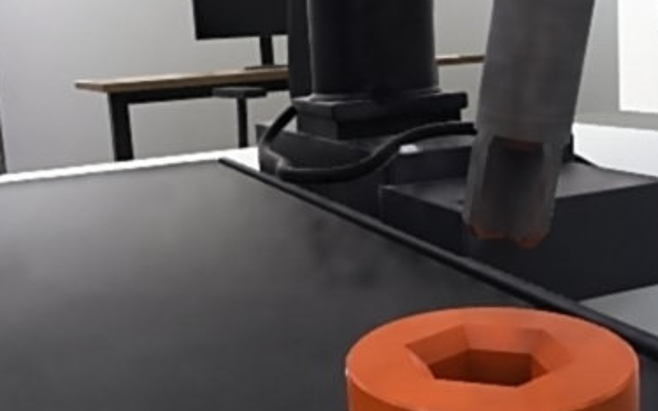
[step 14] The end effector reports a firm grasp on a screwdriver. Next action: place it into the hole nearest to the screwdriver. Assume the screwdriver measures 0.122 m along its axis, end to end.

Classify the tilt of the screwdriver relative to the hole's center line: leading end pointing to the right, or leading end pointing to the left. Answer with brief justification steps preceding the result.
Leading end at [504, 235]
20 mm back along its center line: [539, 27]
If it were straight, that would be at [496, 26]
The difference has a component of 42.1 px to the right
At about 11.05 px/mm, that's 42.1 / 11.05 = 3.8 mm
Its tail end leans asin(3.8 / 20) = 11° that way, so its leading end points to the left
Answer: left
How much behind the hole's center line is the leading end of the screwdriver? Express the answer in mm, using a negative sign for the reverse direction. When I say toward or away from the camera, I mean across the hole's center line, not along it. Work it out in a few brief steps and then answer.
Leading end at [504, 235], hole at [487, 352]
Gap along the axis ≈ 11.5 mm
Pushed straight in, it lands at [508, 349]
Its miss has a component of 3.1 px away from the viewer
Scale that way ≈ 3.78 px/mm
Offset = 3.1 / 3.78 = 0.8 mm
Answer: 0.8
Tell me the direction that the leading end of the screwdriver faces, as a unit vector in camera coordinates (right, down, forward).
[-0.12, 0.97, 0.20]
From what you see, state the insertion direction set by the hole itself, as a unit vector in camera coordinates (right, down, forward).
[0.06, 0.99, 0.15]
